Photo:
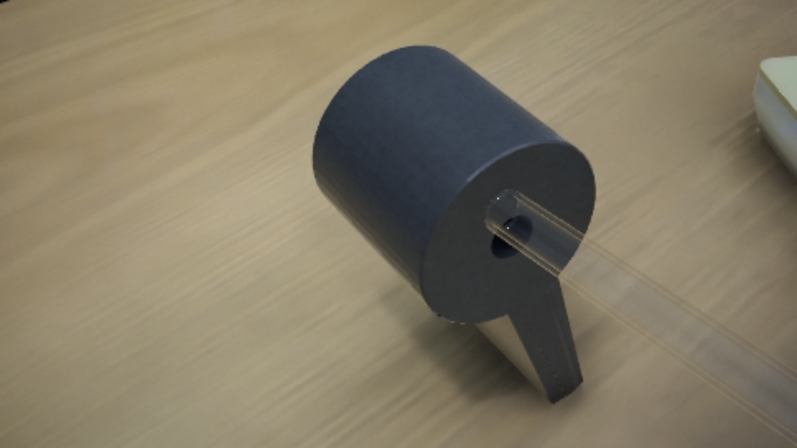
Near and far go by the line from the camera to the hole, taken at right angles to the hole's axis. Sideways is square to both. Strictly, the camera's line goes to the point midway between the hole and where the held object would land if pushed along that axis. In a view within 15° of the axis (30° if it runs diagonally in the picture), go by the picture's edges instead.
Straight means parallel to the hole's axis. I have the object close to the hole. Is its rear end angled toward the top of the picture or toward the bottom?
Top

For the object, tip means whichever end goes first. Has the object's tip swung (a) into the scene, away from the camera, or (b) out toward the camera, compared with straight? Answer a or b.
a

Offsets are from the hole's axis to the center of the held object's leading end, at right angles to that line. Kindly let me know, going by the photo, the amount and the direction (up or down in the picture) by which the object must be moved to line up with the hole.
Down, 2.9 mm

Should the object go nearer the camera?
No

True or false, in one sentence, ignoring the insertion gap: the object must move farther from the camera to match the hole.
True, it must move farther from the camera.

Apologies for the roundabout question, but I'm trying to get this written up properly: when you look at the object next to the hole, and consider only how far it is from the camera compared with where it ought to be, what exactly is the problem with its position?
It's too close to the camera
